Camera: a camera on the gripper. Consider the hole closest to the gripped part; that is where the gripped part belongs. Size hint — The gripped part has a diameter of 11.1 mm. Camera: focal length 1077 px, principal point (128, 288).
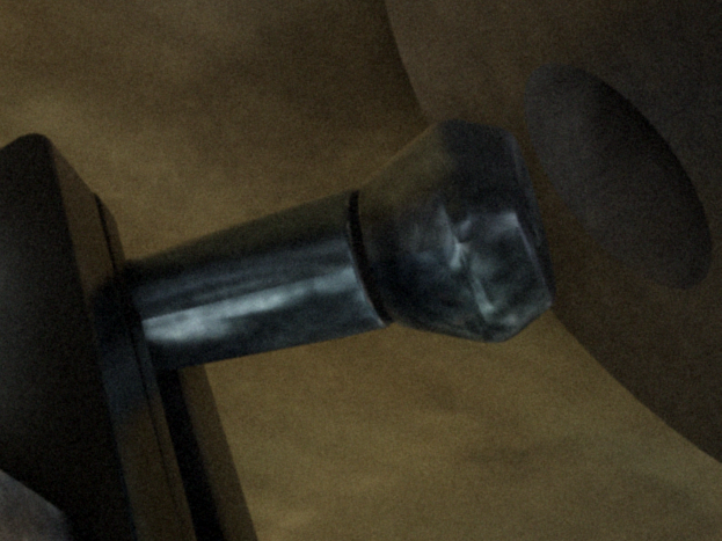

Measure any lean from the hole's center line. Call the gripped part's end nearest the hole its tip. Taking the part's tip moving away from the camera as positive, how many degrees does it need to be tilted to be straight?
25°
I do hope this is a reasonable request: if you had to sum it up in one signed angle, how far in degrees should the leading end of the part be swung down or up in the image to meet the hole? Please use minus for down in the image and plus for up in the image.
+19°
